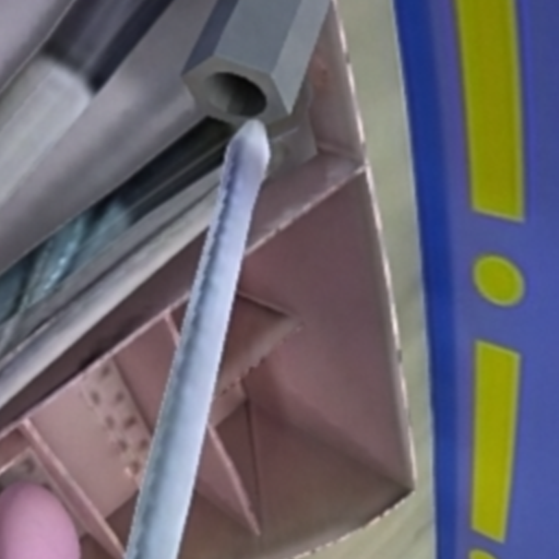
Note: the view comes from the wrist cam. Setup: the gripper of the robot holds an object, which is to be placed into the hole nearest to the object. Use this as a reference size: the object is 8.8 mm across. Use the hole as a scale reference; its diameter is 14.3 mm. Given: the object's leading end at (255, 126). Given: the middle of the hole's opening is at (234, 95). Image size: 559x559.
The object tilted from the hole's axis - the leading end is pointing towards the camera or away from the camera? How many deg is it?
away, 13°
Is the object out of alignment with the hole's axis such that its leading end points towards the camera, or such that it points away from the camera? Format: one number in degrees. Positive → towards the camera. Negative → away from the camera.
-13
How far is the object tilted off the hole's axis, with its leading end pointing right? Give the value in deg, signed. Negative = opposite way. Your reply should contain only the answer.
-4
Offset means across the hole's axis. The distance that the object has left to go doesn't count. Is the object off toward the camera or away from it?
away
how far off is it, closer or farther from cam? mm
farther, 3.4 mm
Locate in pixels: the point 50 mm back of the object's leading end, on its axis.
(203, 330)
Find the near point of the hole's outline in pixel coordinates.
(241, 75)
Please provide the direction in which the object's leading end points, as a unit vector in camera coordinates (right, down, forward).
[0.16, -0.79, 0.59]
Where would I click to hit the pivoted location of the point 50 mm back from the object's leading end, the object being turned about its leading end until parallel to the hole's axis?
(173, 347)
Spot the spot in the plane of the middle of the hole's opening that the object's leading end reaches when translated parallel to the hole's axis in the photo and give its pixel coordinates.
(259, 114)
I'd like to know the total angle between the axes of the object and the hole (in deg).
14°
